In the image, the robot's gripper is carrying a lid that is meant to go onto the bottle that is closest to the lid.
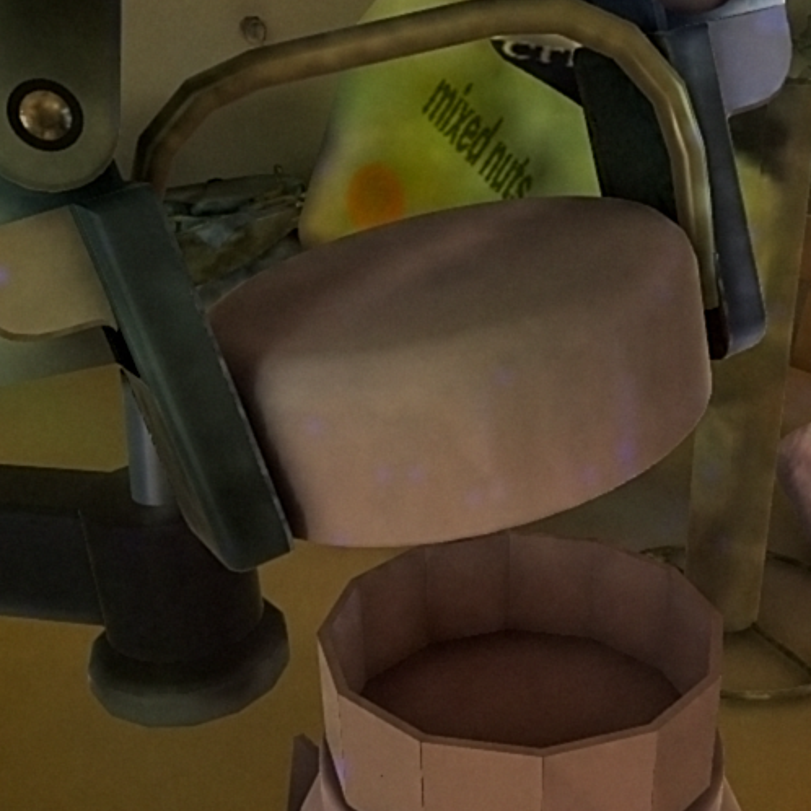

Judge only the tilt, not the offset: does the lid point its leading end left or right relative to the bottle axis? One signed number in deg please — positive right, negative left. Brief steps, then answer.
Leading end at (468, 419)
30 mm back along its center line: (409, 175)
If it were straight, that would be at (464, 167)
The difference has a component of 54.6 px left
At about 9.07 px/mm, that's 54.6 / 9.07 = 6.0 mm
Its upper end leans asin(6.0 / 30) = 12° that way, so its leading end points right
=> 12
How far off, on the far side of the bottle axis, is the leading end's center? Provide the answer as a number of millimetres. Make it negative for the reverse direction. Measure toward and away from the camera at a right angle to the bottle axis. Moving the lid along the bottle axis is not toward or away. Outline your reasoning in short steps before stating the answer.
Leading end at (468, 419), bottle at (522, 624)
Gap along the axis ≈ 27.3 mm
Pushed straight on, it lands at (471, 608)
Its miss has a component of 16.5 px away from the camera
Scale that way ≈ 4.05 px/mm
Offset = 16.5 / 4.05 = 4.1 mm
=> 4.1
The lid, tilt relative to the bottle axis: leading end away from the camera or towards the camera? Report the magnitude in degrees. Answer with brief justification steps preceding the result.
If it were straight, the lid would be seen about 68° from end-on
It's seen about 67° from end-on
Its upper end leans 68 - 67 = 1° towards the camera, so its leading end points away from the camera
=> Away, 1°
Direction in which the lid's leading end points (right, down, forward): [0.19, 0.86, 0.48]
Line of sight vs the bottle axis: 57°
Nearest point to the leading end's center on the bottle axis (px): (523, 432)
